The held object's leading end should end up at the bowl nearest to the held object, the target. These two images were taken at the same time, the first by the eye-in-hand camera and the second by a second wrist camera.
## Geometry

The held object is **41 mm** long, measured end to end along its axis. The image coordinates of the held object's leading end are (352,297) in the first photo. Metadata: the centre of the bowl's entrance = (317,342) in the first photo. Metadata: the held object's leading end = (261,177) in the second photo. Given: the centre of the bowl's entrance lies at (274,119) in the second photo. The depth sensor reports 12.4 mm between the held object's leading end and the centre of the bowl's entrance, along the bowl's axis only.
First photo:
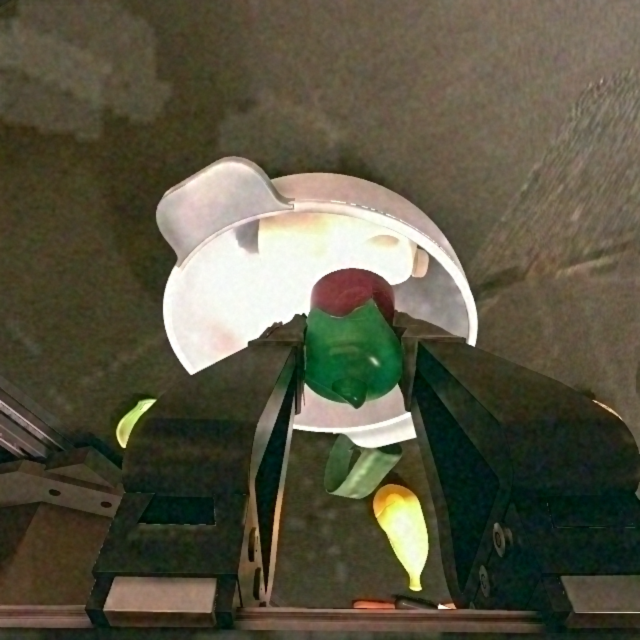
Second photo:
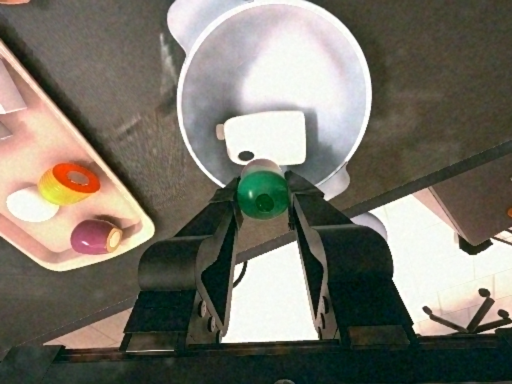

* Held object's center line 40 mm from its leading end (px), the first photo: (350,403)
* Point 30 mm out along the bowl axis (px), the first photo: (311,404)
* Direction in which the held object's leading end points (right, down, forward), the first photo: [0.06, -0.74, 0.67]
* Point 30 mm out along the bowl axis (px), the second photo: (280,132)
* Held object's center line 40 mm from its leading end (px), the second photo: (264,207)
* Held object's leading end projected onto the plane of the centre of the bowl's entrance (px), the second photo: (260,169)
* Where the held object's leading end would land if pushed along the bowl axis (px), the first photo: (352,274)
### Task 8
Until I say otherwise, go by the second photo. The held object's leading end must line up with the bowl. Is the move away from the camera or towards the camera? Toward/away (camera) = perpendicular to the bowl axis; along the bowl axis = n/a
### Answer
Towards
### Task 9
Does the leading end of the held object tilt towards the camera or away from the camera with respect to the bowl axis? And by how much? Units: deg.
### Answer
Away, 5 degrees
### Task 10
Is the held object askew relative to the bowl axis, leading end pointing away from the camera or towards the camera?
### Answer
Away
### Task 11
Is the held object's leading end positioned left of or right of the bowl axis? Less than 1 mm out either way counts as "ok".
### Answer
Left
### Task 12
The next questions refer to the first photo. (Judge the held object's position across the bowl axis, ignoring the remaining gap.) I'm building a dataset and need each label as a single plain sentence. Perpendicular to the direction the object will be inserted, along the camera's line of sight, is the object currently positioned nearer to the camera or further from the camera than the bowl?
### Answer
It is positioned nearer to the camera.
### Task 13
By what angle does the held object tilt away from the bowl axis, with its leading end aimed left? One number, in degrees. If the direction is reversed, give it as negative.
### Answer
1
